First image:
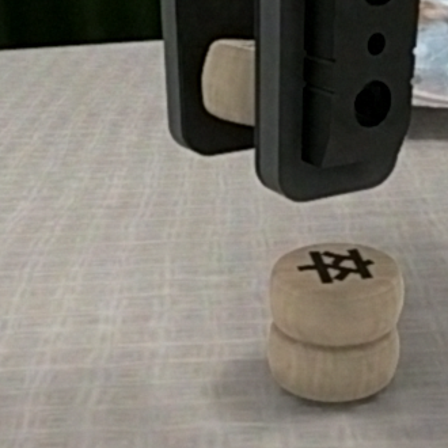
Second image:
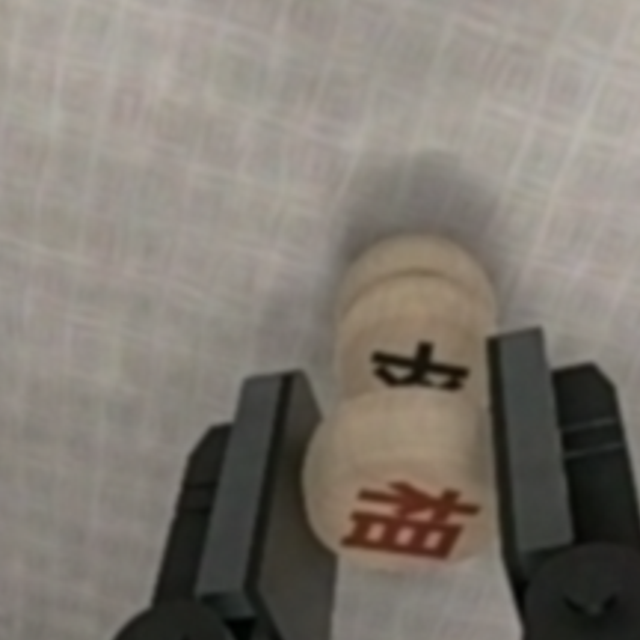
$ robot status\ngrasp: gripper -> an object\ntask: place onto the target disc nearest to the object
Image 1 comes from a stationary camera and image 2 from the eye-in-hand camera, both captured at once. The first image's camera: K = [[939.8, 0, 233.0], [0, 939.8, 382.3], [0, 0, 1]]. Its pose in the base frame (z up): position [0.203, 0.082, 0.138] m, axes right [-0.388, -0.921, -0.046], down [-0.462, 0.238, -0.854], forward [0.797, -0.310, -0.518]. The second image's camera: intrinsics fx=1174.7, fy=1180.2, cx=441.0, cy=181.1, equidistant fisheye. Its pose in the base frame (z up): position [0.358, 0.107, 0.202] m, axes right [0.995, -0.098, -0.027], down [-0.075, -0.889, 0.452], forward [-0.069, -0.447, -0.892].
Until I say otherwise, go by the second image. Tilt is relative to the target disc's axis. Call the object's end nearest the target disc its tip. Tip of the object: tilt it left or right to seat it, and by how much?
Right by 5°
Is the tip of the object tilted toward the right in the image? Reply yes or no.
no
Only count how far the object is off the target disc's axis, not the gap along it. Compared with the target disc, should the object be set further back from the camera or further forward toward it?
Further back
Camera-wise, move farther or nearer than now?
Farther
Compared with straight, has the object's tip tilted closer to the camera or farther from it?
Closer to the camera.
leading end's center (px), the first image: [275, 119]
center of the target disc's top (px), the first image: [335, 265]
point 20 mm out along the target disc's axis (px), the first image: [336, 156]
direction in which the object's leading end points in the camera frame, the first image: [-0.12, 0.91, 0.40]
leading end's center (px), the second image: [408, 446]
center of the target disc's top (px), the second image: [417, 380]
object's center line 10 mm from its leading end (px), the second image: [410, 514]
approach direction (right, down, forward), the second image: [0.03, -0.45, 0.89]
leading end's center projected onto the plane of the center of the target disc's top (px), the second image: [418, 318]
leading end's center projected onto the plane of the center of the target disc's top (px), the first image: [278, 274]
